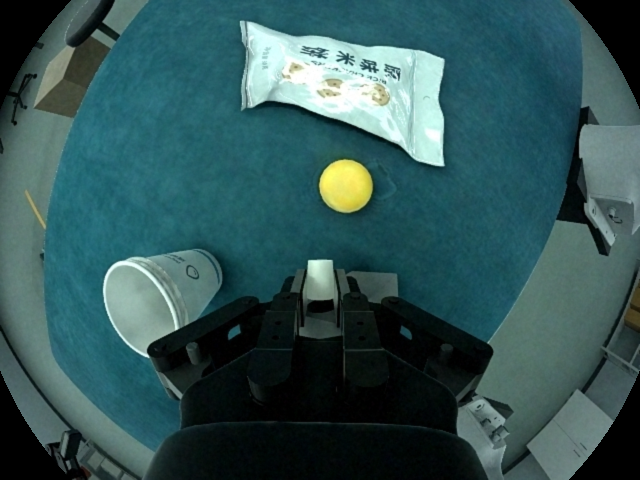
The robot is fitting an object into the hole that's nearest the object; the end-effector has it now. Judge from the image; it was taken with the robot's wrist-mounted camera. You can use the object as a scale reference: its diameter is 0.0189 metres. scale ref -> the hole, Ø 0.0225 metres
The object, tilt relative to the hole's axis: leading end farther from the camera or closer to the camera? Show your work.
If it were straight, the object would be seen about 68° from end-on
It's seen about 78° from end-on
Its back end leans 78 - 68 = 10° farther from the camera, so its leading end points closer to the camera
Answer: Closer

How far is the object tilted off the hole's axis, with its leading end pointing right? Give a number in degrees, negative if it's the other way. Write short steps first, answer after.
Leading end at (320, 297)
20 mm back along its center line: (320, 267)
If it were straight, that would be at (316, 268)
The difference has a component of 4.3 px right
At about 1.56 px/mm, that's 4.3 / 1.56 = 2.8 mm
Its back end leans asin(2.8 / 20) = 8° that way, so its leading end points left
Answer: -8

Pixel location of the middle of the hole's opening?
(322, 305)

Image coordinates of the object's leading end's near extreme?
(321, 300)

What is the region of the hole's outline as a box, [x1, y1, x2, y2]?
[305, 298, 339, 313]

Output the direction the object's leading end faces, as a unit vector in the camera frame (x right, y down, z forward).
[0.01, 1.00, -0.03]

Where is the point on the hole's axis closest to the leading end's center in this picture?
(321, 297)

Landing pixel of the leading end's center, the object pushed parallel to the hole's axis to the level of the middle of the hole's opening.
(321, 305)
